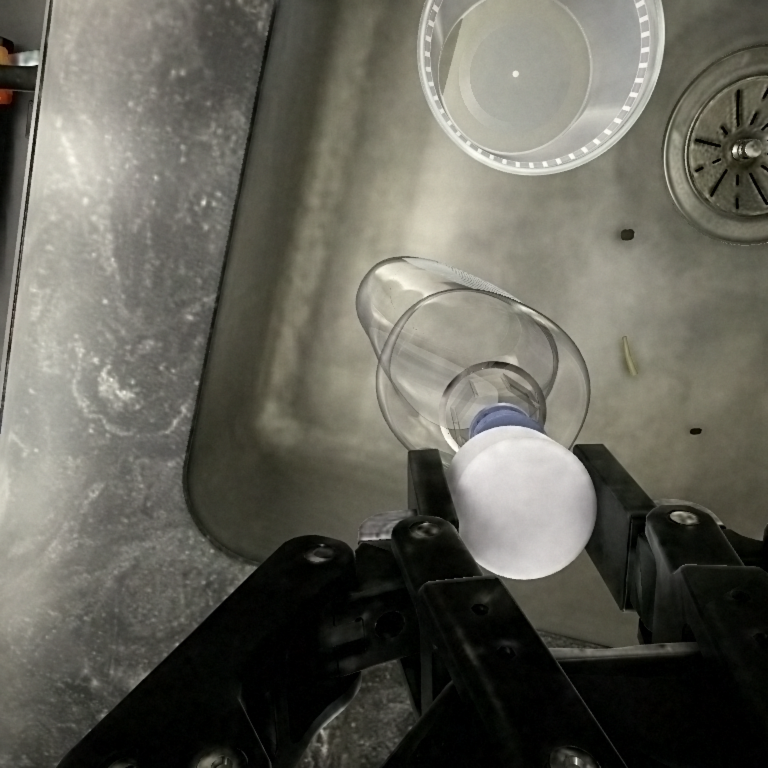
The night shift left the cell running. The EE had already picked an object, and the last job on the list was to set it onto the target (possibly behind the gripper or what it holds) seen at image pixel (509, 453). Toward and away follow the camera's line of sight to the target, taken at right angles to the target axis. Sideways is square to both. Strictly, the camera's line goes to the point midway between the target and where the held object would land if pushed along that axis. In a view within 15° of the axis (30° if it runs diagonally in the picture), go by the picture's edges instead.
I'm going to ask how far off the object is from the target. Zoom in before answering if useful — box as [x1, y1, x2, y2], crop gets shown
[370, 350, 610, 590]
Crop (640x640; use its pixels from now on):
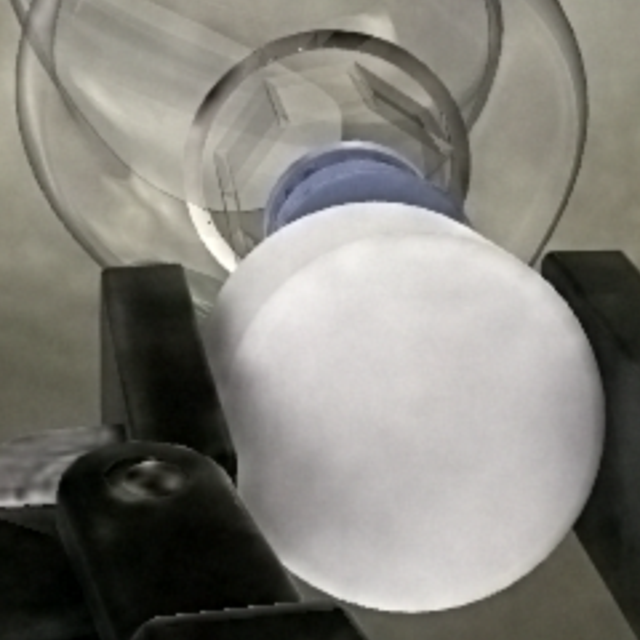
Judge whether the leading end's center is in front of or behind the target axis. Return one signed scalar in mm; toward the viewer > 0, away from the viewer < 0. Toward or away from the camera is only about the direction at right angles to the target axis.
-4.9
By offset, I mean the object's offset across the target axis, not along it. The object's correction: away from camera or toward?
Toward the camera.
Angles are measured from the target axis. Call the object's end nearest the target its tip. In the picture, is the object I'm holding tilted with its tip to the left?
Yes
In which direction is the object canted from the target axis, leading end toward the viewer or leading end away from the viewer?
Away
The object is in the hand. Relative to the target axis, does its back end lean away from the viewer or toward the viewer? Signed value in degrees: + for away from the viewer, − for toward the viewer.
-9
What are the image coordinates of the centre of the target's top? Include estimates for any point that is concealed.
[372, 275]
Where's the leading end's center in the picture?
[372, 378]
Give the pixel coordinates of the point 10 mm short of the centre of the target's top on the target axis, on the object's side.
[389, 314]
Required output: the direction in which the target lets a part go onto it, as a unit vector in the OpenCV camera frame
[0.02, -0.25, 0.97]
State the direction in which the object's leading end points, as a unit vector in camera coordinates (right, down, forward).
[-0.03, -0.07, 1.00]
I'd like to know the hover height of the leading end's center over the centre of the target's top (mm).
10.4 mm
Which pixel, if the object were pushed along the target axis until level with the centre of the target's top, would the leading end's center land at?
[355, 333]
